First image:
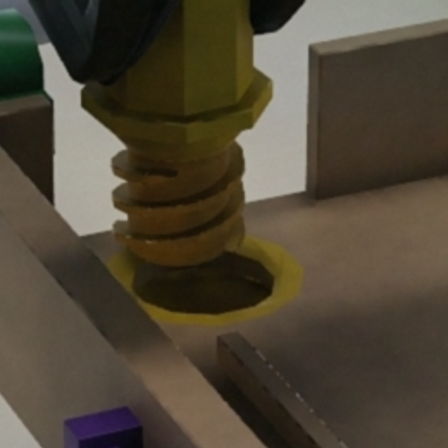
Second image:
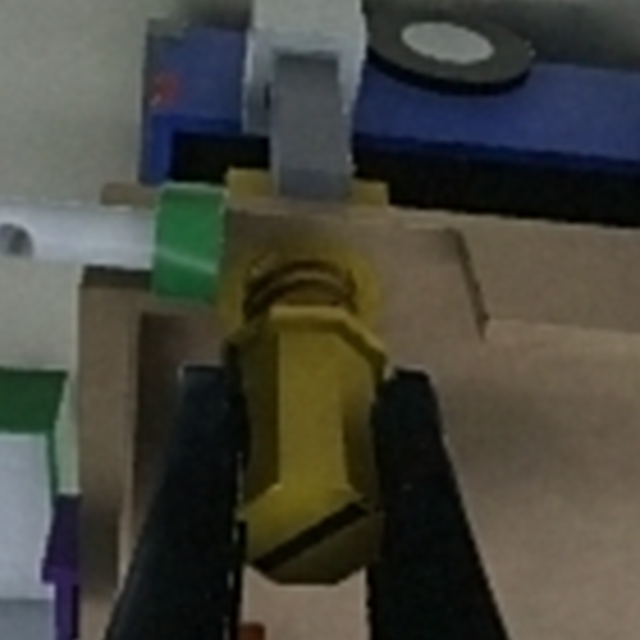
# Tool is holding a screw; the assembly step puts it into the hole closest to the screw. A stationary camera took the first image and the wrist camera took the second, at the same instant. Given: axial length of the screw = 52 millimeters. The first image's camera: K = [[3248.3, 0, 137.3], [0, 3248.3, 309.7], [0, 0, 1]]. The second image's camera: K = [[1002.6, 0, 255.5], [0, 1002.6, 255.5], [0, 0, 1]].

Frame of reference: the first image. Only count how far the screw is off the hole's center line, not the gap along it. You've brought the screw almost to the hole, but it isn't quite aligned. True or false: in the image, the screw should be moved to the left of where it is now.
False
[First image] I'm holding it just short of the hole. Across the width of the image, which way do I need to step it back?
To the right.
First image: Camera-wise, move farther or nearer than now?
Nearer
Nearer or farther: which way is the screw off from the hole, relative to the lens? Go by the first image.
Farther
